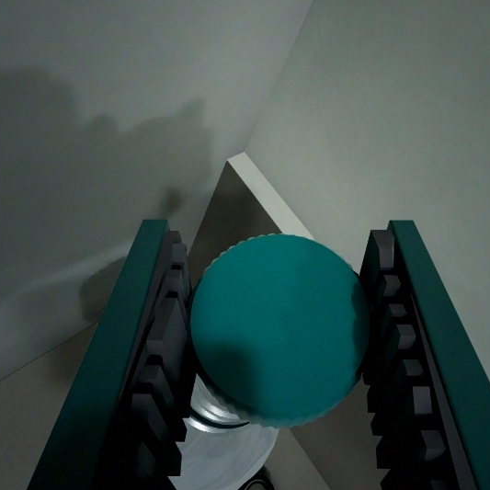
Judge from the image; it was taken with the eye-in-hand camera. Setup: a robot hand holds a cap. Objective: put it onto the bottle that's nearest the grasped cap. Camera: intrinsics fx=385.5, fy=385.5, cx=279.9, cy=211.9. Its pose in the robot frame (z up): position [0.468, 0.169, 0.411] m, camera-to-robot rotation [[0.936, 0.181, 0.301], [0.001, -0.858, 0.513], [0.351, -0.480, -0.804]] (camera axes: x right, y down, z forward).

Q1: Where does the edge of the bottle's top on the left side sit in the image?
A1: (182, 352)

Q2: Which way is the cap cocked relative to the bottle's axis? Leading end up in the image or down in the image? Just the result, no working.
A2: down

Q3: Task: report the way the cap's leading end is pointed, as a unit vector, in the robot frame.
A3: [0.33, -0.04, -0.94]

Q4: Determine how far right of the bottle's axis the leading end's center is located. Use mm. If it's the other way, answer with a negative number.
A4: 0.4

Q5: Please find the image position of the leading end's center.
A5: (279, 332)

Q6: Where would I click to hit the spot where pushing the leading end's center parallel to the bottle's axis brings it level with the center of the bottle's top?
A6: (243, 356)

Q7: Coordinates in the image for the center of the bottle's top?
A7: (241, 356)

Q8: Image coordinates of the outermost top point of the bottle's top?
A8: (244, 299)

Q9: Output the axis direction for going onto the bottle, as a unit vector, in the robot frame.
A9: [0.00, 0.00, -1.00]

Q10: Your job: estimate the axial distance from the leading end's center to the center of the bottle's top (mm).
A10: 25.0 mm

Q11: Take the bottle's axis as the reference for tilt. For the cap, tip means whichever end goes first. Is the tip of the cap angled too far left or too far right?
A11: Too far right

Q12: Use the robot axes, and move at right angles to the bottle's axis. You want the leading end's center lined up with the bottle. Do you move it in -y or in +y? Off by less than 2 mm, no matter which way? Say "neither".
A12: neither

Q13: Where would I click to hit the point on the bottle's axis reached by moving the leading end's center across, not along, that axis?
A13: (277, 332)

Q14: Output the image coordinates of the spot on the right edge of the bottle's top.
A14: (295, 359)

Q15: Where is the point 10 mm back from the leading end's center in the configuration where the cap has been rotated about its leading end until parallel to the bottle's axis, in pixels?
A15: (299, 319)
